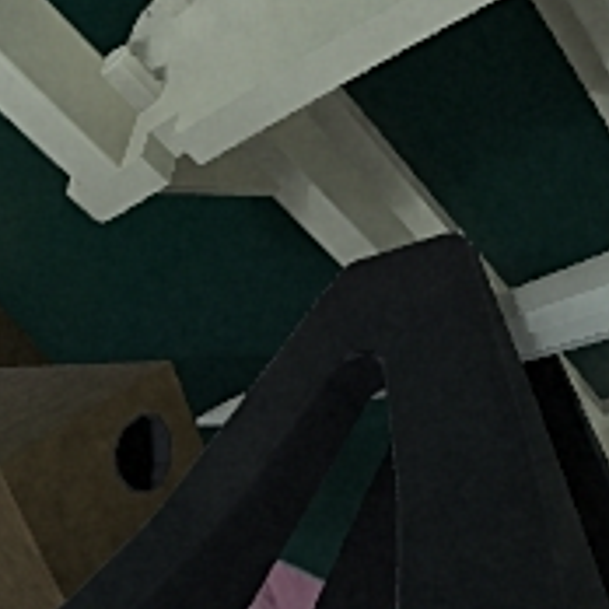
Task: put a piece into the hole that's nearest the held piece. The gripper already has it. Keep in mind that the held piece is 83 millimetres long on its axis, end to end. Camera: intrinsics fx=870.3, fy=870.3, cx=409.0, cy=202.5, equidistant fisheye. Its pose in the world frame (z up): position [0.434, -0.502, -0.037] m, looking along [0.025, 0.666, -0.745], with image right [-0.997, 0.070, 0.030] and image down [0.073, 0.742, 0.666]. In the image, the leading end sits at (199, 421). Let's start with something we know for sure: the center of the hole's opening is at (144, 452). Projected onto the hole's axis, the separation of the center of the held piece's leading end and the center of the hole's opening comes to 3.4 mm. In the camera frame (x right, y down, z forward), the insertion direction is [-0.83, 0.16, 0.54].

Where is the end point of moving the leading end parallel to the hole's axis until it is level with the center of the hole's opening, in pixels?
(182, 421)
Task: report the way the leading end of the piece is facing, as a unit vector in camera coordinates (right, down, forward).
[-0.86, 0.34, 0.38]
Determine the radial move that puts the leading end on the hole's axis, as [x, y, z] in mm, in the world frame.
[3.4, -2.2, 6.2]
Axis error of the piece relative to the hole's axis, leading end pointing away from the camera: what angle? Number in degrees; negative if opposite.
-6
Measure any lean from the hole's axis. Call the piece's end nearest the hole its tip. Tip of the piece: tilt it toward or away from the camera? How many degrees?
Away, 6°
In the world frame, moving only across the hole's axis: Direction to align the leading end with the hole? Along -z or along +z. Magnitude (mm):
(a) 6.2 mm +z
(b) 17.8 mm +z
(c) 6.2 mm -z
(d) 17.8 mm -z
a
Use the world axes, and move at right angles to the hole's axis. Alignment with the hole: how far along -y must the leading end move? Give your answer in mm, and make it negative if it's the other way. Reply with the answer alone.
2.2
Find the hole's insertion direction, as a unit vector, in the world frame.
[0.85, 0.42, -0.32]
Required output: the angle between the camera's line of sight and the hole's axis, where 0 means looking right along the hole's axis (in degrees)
39
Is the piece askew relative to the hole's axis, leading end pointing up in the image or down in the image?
down
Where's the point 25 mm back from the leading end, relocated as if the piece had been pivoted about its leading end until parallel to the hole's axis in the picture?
(355, 421)
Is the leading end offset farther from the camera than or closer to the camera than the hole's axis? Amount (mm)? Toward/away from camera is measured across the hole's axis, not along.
6.1 mm farther
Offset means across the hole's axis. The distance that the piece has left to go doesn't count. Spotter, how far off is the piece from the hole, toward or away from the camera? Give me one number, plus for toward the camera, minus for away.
-6.1 mm
